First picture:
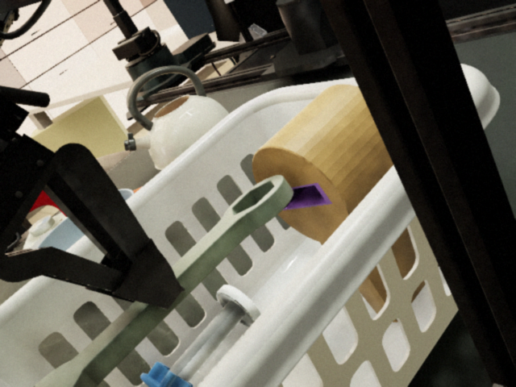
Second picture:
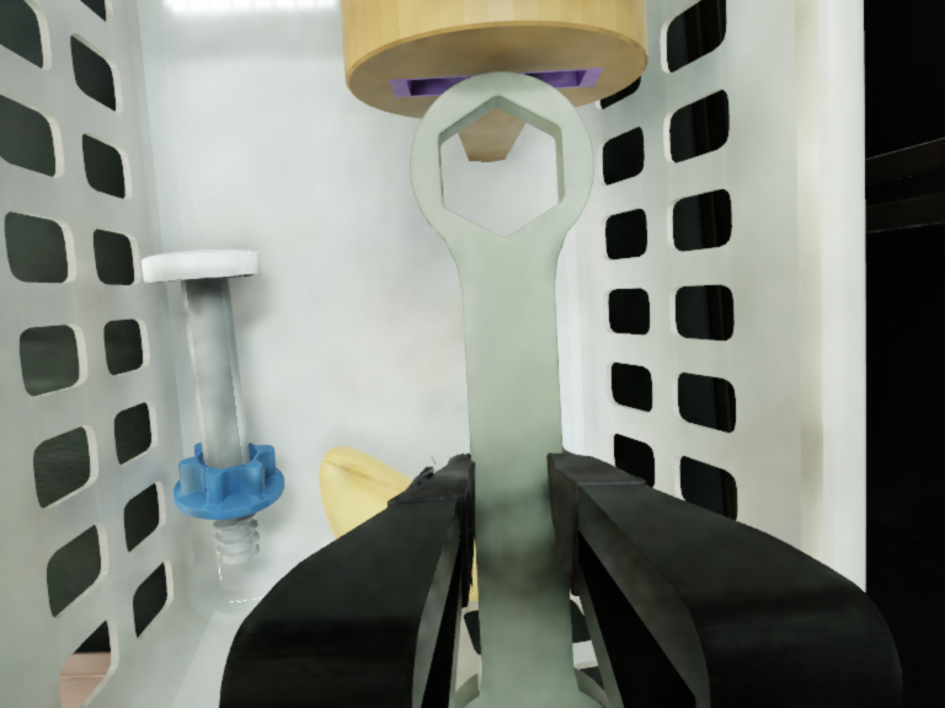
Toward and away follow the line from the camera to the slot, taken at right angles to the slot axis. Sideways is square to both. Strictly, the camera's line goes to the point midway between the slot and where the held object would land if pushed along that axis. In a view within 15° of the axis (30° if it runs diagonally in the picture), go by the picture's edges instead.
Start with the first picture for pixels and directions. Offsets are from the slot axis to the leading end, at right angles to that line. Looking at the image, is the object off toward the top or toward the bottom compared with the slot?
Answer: It's off toward the top of the image.
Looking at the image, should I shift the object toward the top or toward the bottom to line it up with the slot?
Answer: Shift it toward the bottom of the image.
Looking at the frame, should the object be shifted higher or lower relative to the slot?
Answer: Lower
